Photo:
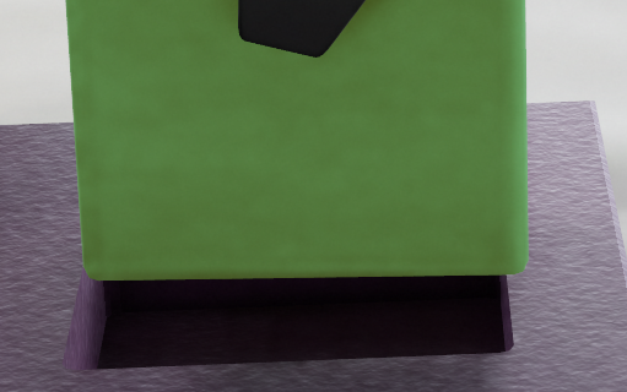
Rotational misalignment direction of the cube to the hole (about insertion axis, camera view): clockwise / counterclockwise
clockwise

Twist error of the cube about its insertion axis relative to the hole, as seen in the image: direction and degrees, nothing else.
clockwise 1.8°

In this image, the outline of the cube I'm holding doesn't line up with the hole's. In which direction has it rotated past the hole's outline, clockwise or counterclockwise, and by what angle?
Clockwise, 1.8°.

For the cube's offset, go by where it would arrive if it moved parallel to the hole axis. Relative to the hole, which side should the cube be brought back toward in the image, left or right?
Left

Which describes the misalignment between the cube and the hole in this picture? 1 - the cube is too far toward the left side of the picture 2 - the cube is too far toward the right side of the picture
2

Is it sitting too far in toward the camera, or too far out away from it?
Too far out away from it

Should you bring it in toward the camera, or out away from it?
In toward the camera

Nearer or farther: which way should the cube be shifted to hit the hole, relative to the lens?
Nearer
